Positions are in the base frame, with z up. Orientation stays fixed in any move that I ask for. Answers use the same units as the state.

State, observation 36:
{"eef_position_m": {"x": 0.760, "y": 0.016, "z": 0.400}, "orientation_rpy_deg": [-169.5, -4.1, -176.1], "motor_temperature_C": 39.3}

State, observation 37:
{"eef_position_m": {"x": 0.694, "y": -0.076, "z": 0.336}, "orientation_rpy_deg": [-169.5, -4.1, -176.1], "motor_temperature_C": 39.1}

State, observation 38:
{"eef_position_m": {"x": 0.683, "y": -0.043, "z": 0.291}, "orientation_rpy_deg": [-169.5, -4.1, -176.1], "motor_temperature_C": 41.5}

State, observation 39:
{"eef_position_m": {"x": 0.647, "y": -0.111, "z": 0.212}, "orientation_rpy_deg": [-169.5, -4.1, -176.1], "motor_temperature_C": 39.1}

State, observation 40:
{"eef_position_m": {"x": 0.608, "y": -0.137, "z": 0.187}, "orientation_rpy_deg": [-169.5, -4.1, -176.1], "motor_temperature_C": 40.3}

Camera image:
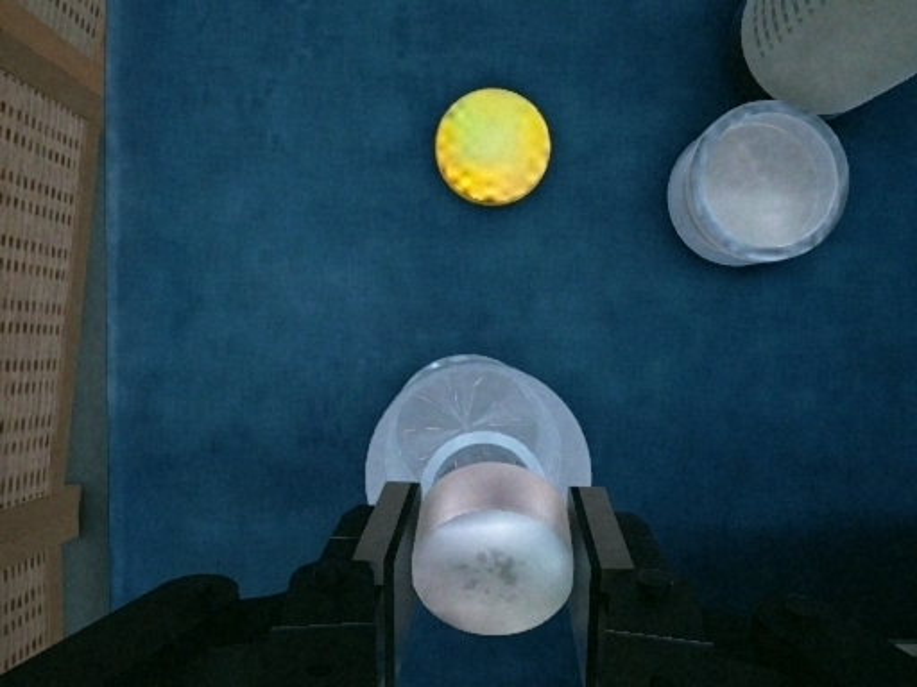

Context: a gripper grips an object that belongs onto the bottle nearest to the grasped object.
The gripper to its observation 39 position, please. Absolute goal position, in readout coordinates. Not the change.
{"x": 0.647, "y": -0.111, "z": 0.212}
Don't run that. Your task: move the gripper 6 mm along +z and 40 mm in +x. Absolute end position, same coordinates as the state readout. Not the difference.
{"x": 0.648, "y": -0.137, "z": 0.193}
